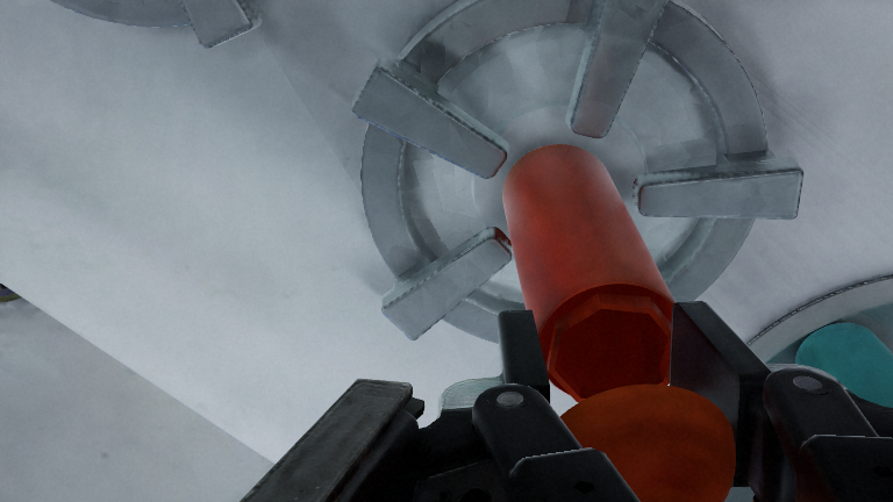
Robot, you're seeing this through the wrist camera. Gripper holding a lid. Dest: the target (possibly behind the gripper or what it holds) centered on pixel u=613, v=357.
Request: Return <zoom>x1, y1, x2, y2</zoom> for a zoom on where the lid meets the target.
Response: <zoom>473, 82, 893, 502</zoom>
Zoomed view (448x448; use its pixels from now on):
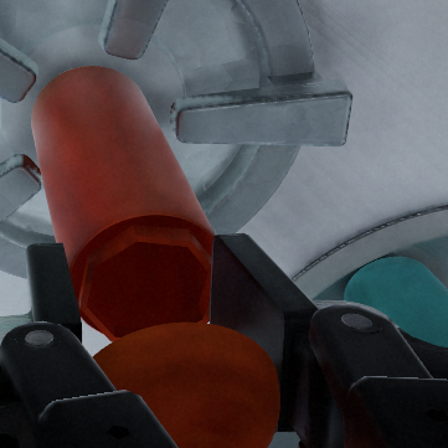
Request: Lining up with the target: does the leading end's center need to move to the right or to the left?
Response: Right
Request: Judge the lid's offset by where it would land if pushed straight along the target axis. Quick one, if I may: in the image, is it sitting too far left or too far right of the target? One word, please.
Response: left
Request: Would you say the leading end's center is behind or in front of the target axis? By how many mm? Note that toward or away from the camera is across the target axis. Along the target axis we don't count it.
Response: In front, 4.4 mm
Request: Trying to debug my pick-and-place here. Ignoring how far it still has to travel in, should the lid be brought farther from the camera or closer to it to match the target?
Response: Farther
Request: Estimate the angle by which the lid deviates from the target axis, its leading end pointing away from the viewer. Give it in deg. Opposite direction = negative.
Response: -4
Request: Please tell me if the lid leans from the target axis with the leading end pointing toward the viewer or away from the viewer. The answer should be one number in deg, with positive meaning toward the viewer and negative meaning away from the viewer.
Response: 4
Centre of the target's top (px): (150,293)
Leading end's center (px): (171,398)
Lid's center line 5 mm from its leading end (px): (177,421)
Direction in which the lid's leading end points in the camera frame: [0.00, -0.53, 0.85]
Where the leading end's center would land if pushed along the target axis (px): (143,277)
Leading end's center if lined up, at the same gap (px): (179,416)
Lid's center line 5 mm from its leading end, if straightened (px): (176,420)
